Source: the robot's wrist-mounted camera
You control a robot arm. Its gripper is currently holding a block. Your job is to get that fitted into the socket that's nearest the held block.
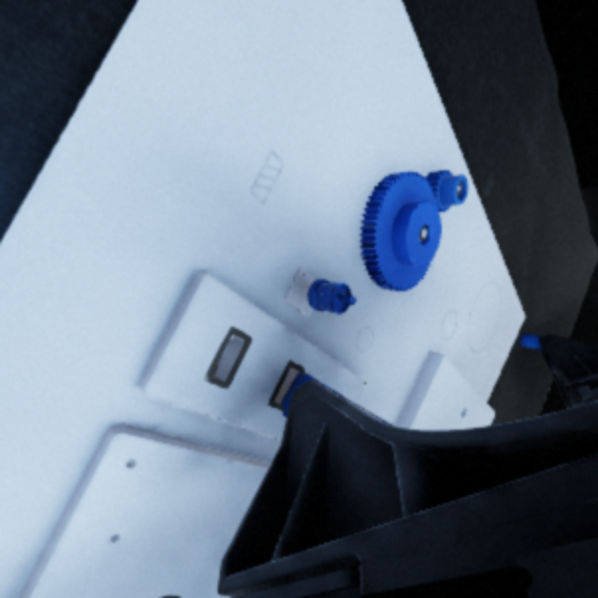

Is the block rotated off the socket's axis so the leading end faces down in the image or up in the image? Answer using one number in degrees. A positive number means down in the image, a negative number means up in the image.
-7
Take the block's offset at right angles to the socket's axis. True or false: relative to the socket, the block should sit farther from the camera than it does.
True
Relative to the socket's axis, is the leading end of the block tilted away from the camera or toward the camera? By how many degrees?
Away, 15°
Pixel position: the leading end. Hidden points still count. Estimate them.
(295, 391)
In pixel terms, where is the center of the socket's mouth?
(289, 387)
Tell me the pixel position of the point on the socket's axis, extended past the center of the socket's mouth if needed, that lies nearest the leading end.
(298, 392)
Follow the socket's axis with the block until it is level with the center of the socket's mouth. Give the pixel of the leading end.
(286, 387)
